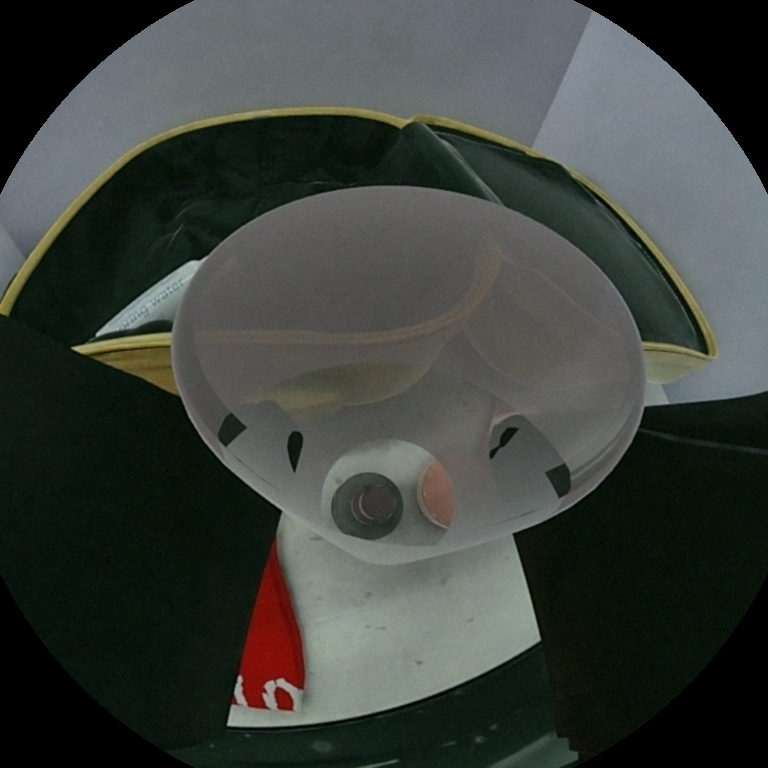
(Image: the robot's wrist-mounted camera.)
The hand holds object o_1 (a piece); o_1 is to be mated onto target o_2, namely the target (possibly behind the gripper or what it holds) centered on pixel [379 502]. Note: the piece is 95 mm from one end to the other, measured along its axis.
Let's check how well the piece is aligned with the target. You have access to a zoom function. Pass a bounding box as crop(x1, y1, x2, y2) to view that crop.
crop(300, 370, 510, 580)
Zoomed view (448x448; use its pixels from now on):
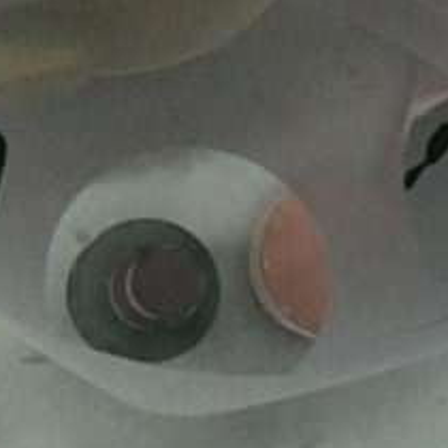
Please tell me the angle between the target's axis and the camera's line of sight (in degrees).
8 deg
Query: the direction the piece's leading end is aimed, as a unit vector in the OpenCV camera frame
[-0.02, 0.58, 0.81]
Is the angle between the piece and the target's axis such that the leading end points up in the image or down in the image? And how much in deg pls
down, 10 deg
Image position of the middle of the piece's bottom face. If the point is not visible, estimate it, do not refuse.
(188,274)
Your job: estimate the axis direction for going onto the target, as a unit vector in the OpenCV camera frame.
[-0.15, 0.44, 0.89]
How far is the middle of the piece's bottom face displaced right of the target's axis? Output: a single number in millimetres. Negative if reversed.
0
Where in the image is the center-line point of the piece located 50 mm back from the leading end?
(206,159)
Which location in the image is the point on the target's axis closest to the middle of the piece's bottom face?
(187,274)
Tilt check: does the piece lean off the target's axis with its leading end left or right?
right
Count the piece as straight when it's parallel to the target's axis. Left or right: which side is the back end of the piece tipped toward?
Left
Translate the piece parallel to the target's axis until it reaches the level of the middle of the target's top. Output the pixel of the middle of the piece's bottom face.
(169,282)
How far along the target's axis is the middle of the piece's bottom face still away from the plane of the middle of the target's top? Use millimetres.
Hard to tell from nearly end-on: roughly 18 to 33 mm. A look from the side would help.
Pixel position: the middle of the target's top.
(168,281)
